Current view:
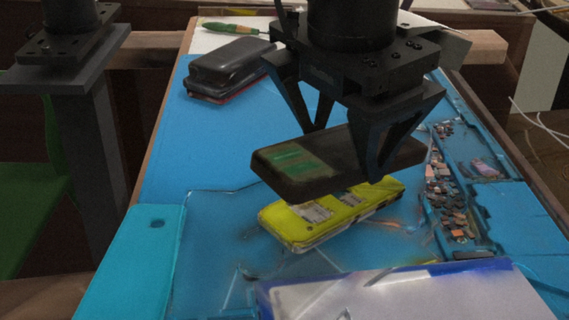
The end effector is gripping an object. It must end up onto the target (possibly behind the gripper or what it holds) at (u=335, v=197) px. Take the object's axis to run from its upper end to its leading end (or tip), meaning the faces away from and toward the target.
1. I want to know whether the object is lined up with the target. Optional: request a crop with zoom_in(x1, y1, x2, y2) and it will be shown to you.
zoom_in(210, 20, 510, 320)
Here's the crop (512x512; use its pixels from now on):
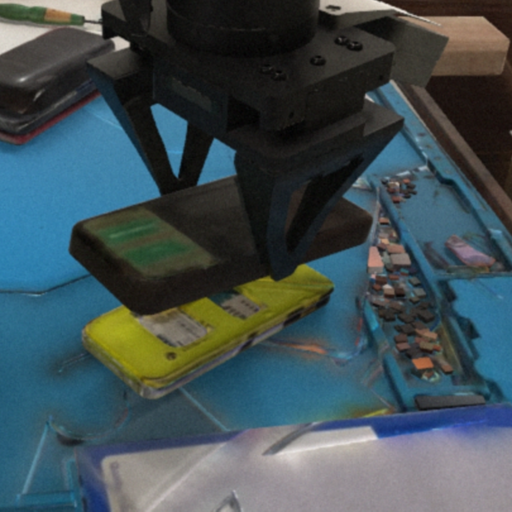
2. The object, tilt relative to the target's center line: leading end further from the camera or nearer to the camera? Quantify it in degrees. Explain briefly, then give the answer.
If it were straight, the object would be seen about 57° from end-on
It's seen about 60° from end-on
Its upper end leans 60 - 57 = 3° further from the camera, so its leading end points nearer to the camera
Answer: 3° nearer
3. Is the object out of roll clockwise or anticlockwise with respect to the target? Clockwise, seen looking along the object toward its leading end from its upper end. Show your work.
Across its leading end, its midline runs from [174, 208] to [267, 278]
Matched to the target, that would run from [170, 210] to [271, 277]
So it's rolled about 4° clockwise
Answer: Clockwise
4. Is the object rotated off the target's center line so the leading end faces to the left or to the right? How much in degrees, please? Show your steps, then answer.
Leading end at [218, 241]
10 mm back along its center line: [221, 222]
If it were straight, that would be at [219, 223]
The difference has a component of 2.0 px to the right
At about 2.26 px/mm, that's 2.0 / 2.26 = 0.9 mm
Its upper end leans asin(0.9 / 10) = 5° that way, so its leading end points to the left
Answer: 5° left
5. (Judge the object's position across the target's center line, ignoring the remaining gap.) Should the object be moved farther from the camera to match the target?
Yes
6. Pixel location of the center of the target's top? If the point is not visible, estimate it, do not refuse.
[214, 303]
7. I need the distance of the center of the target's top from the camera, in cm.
43.1 cm
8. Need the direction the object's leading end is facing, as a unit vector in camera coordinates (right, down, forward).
[-0.10, 0.85, 0.52]
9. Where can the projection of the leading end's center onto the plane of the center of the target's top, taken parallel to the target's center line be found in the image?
[213, 307]
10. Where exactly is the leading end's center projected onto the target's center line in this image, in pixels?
[219, 238]
